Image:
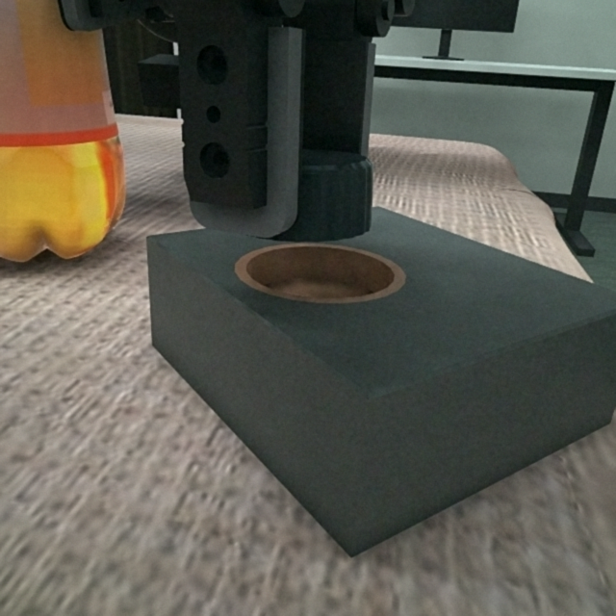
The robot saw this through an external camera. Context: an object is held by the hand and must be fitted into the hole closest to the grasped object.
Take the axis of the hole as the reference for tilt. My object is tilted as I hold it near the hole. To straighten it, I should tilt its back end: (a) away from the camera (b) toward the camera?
b
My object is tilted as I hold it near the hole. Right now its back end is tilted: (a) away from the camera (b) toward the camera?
a
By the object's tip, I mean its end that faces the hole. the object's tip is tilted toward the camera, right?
yes
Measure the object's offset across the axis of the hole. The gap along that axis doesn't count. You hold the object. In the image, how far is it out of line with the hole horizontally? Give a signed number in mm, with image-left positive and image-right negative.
+5 mm
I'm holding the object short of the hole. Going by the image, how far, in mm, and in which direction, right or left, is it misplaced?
5 mm, left
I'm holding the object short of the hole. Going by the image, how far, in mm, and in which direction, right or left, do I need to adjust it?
5 mm, right
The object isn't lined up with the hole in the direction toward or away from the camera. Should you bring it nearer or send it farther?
Farther
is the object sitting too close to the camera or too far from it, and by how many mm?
too close to the camera, 4 mm
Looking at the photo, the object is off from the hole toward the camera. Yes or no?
Yes
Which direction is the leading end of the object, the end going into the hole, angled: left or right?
right
